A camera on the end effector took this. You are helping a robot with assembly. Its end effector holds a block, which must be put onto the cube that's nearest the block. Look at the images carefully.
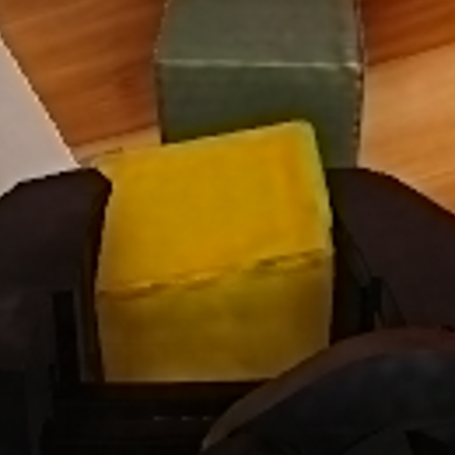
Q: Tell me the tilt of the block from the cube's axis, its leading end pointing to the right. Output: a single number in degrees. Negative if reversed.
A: -5
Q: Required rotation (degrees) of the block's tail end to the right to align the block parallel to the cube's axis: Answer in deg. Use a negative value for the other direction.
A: -5
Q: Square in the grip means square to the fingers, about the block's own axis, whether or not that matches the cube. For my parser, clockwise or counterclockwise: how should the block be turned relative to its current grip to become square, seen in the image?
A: clockwise
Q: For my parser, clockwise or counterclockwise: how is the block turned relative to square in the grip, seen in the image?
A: counterclockwise
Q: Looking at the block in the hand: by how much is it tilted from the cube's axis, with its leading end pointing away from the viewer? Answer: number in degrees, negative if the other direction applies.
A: 9
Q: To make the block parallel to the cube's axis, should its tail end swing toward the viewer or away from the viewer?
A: away
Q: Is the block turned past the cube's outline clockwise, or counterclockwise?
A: counterclockwise
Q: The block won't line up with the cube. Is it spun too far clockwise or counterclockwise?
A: It's spun 9° too far counterclockwise.
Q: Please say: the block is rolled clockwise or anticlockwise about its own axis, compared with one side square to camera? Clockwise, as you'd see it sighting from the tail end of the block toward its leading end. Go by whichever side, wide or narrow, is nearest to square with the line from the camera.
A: anticlockwise
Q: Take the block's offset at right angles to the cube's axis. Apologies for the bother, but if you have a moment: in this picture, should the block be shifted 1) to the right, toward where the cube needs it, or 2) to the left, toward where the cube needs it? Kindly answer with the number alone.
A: 1
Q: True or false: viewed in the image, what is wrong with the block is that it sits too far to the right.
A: False
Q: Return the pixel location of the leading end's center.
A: [219, 223]
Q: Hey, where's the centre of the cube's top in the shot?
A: [259, 145]
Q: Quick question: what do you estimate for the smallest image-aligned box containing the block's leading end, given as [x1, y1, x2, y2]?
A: [90, 113, 336, 317]
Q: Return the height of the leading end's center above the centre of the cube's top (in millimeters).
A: 16.0
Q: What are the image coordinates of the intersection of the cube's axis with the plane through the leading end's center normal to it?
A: [254, 221]
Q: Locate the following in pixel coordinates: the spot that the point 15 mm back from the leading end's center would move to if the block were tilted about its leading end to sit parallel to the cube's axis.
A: [210, 307]
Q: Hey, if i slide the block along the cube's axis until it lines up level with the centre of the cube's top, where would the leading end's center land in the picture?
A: [227, 147]
